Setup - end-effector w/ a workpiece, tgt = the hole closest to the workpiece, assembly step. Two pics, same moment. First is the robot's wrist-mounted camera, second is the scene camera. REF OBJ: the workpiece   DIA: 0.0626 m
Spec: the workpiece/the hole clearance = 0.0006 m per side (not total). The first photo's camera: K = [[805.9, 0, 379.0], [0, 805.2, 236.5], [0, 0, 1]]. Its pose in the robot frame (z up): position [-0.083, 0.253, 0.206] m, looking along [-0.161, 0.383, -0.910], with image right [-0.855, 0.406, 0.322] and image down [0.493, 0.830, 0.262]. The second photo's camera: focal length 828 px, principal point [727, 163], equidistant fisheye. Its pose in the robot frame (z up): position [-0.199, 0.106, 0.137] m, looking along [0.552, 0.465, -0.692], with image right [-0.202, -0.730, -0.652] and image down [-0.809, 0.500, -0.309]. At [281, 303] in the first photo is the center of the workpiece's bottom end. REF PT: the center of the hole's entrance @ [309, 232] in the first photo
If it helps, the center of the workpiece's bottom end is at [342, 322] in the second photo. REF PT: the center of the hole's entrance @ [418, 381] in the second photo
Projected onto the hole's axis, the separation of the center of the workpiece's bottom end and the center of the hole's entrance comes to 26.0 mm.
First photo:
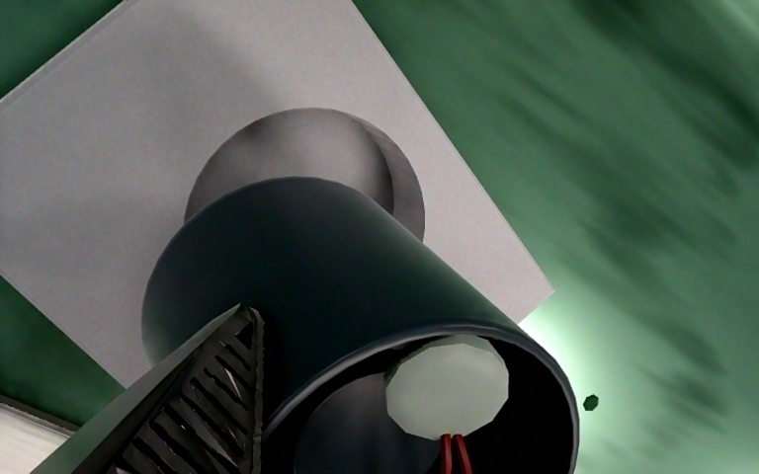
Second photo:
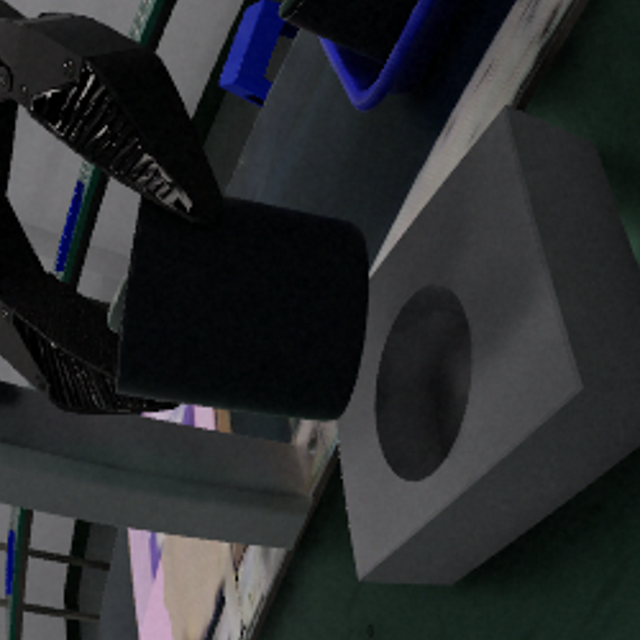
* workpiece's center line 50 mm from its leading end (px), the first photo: [366, 432]
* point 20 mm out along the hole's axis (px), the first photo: [330, 253]
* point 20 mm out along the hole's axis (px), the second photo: [362, 370]
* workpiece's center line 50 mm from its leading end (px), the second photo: [187, 296]
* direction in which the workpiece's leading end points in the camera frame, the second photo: [0.75, 0.21, 0.62]
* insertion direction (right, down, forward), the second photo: [0.65, 0.31, 0.69]
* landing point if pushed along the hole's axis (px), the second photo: [413, 339]
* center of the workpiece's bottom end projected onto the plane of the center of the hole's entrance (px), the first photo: [260, 269]
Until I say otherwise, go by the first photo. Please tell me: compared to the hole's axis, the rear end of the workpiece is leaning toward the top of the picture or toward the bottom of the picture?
down
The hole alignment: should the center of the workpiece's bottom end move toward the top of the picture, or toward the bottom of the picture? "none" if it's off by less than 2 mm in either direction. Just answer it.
up
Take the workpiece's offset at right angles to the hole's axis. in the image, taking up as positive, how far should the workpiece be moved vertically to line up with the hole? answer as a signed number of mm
+8.8 mm
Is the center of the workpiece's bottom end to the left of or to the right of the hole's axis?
left
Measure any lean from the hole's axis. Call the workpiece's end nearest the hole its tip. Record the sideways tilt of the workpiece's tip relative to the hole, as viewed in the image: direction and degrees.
Left, 5°
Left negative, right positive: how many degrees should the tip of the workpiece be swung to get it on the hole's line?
5°
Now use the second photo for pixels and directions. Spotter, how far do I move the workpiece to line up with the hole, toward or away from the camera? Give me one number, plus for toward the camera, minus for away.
+8.8 mm
